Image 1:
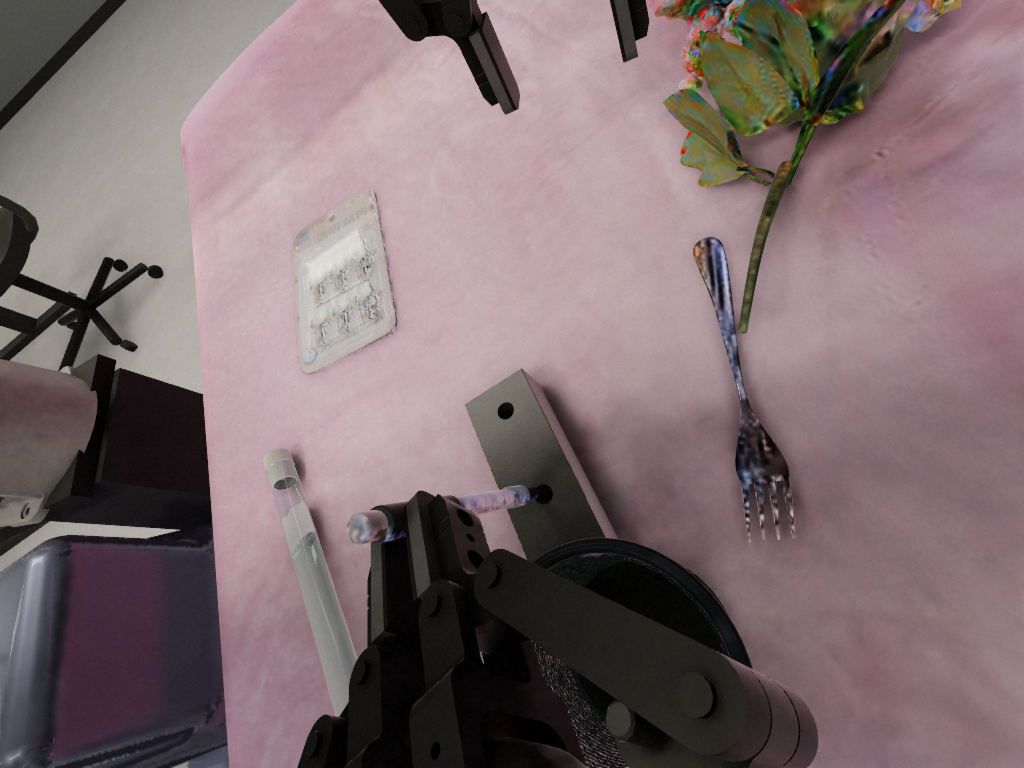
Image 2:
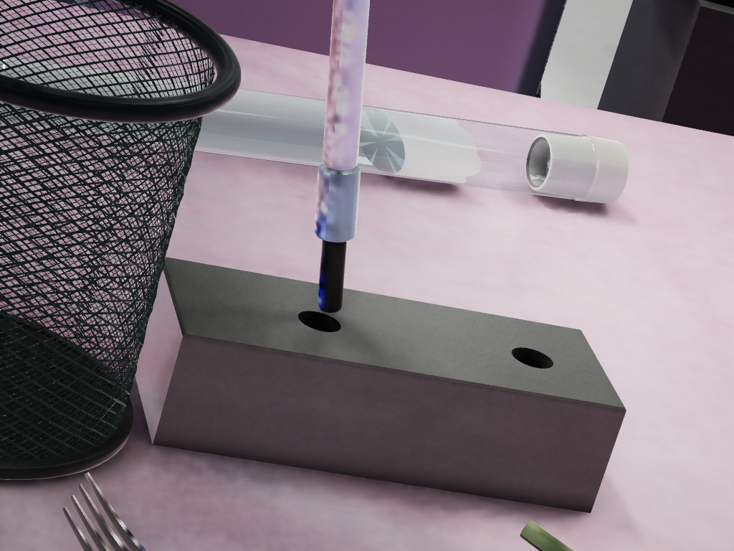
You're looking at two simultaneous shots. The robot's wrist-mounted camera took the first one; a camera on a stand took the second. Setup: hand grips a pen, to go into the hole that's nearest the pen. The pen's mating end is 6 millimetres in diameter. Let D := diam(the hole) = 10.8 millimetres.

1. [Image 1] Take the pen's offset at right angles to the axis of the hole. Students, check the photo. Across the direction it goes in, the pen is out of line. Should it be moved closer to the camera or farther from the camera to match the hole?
Closer

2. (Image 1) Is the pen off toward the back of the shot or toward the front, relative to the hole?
Toward the back

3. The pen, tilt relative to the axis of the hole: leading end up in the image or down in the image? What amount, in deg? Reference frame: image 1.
Up, 10°

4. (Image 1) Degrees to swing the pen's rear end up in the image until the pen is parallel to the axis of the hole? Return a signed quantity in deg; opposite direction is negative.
10

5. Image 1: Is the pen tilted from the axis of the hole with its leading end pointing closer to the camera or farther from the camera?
Farther
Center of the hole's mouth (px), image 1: (543, 494)
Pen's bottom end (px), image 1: (534, 492)
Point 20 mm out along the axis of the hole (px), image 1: (529, 489)
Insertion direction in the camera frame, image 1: [0.42, 0.33, 0.85]
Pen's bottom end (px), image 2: (329, 309)
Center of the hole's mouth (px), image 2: (319, 321)
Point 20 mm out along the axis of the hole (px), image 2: (341, 247)
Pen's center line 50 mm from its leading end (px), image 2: (343, 114)
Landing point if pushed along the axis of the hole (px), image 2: (327, 316)
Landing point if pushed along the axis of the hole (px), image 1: (535, 493)

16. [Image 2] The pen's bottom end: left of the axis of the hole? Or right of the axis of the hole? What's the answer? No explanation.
Right

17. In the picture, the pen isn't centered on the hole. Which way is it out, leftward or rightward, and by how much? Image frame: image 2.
Rightward, 1.5 mm
